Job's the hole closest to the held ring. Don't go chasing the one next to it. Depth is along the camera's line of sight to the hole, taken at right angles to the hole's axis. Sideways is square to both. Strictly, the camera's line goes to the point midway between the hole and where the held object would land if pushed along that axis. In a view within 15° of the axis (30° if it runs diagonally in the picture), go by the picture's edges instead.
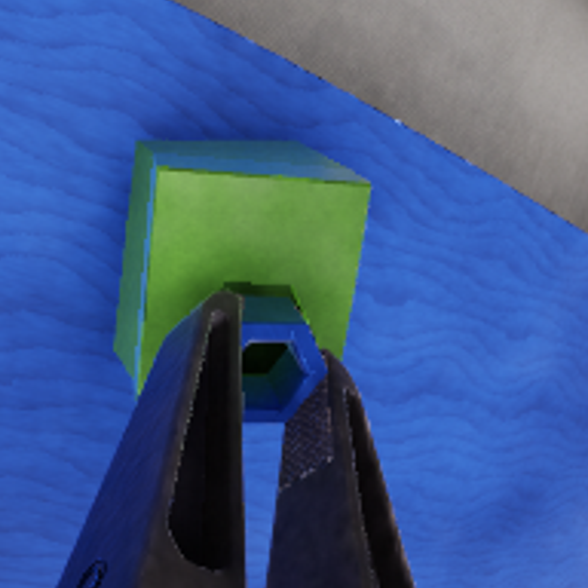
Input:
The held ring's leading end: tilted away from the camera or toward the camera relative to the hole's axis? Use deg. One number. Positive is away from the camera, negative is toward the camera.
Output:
-3
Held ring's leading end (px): [251, 344]
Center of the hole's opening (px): [252, 338]
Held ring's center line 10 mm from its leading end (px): [264, 370]
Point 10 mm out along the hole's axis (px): [262, 361]
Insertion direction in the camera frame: [-0.09, -0.21, 0.97]
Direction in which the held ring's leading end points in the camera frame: [-0.15, -0.24, 0.96]
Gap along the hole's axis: 2.1 mm
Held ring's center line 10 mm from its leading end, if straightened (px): [260, 369]
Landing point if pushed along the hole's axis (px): [249, 340]
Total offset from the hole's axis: 0.7 mm
